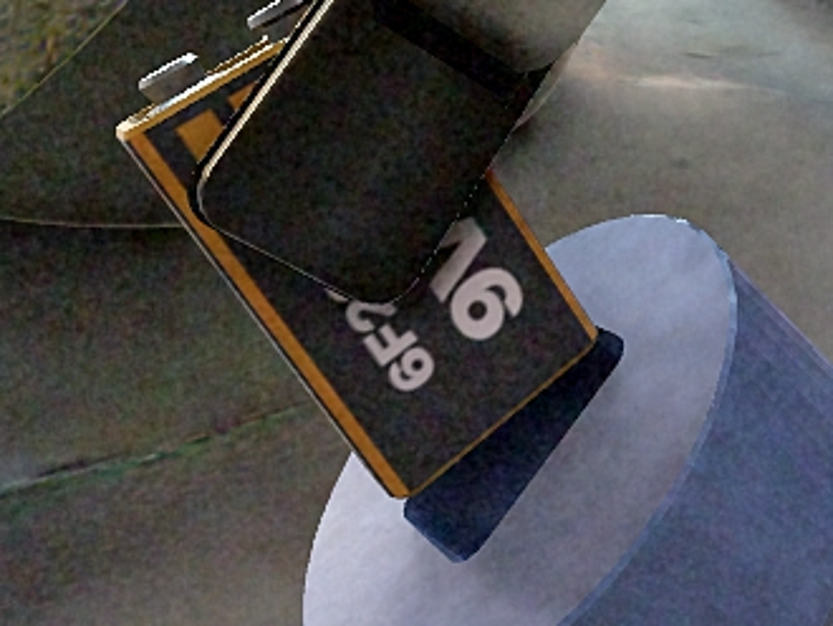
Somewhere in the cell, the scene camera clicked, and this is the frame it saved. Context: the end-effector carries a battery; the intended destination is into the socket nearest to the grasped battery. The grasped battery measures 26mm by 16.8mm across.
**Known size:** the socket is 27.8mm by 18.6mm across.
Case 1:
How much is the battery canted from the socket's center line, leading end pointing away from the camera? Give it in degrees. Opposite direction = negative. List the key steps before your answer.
If it were straight, the battery would be seen about 60° from end-on
It's seen about 69° from end-on
Its back end leans 69 - 60 = 9° away from the camera, so its leading end points toward the camera
Final answer: -9
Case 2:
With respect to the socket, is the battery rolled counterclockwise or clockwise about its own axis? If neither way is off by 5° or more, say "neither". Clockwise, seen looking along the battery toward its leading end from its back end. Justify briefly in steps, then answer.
Across its leading end, its midline runs from (380, 486) to (580, 324)
Matched to the socket, that would run from (381, 488) to (578, 323)
So it's rolled about 3° clockwise
Final answer: neither
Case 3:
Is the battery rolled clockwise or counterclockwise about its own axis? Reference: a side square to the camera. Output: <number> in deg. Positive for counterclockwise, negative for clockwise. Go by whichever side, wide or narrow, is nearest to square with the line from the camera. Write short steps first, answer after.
Across its leading end, its midline runs from (380, 486) to (580, 324)
Square to the camera, that would run from (377, 482) to (584, 326)
So it's rolled about 6° counterclockwise
Final answer: 6
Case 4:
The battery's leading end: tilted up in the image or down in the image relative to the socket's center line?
down
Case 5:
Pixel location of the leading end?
(485, 401)
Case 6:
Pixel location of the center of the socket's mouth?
(513, 426)
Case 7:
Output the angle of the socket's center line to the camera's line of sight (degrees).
58
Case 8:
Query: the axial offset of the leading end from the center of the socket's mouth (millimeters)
5.2
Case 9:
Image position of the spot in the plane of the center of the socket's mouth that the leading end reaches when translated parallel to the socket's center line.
(516, 427)
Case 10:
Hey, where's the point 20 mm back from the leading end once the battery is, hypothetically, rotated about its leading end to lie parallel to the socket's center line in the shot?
(352, 294)
